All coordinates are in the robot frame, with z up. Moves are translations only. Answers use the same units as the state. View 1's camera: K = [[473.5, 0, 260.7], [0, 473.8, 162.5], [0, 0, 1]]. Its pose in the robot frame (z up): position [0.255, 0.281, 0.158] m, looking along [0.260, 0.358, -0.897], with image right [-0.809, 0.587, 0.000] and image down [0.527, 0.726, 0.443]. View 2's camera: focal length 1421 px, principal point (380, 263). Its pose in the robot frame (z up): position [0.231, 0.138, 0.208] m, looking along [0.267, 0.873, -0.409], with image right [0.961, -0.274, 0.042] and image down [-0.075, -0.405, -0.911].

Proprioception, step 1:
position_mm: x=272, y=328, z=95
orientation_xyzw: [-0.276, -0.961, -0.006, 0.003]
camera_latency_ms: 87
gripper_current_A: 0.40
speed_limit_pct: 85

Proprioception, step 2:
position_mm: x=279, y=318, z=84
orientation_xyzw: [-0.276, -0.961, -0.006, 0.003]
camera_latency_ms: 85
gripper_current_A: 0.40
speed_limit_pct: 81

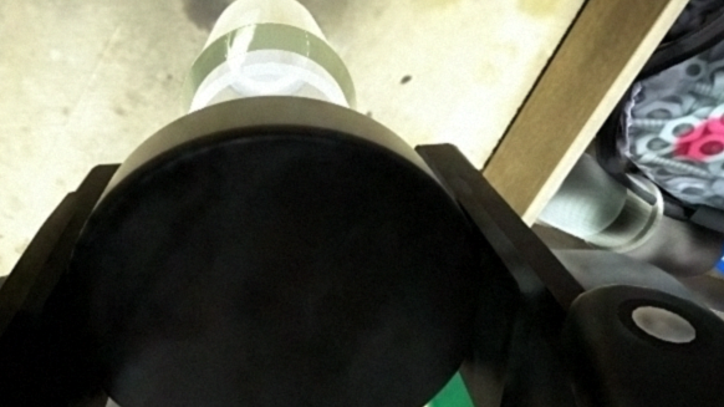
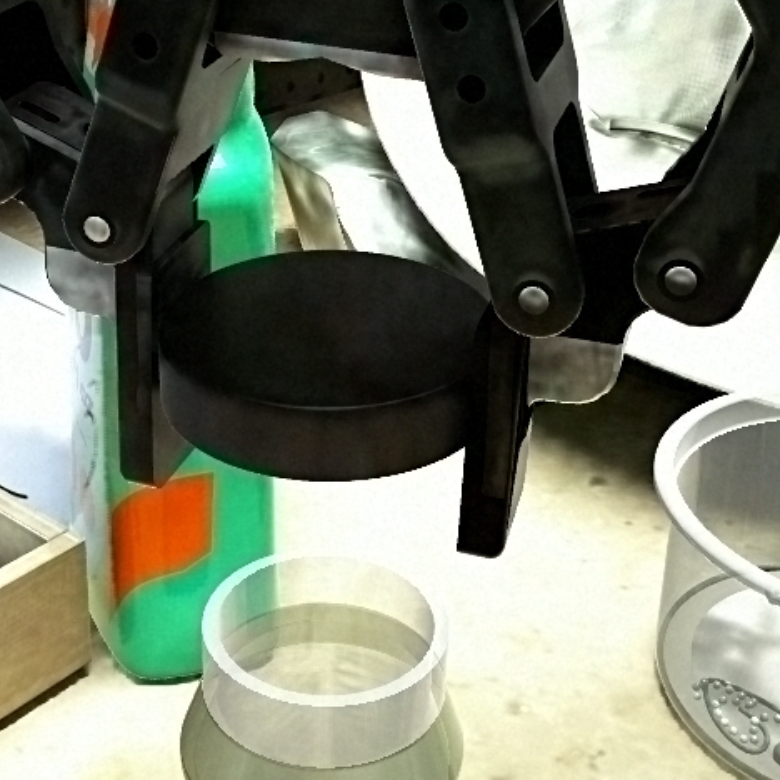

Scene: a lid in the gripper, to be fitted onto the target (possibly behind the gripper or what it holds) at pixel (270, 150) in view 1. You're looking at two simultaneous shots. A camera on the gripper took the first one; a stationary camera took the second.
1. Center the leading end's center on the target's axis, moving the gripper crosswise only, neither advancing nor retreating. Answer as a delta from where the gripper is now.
x=1, y=2, z=0
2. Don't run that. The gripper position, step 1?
x=272, y=328, z=95
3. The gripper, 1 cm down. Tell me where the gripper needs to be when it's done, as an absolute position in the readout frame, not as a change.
x=279, y=318, z=74
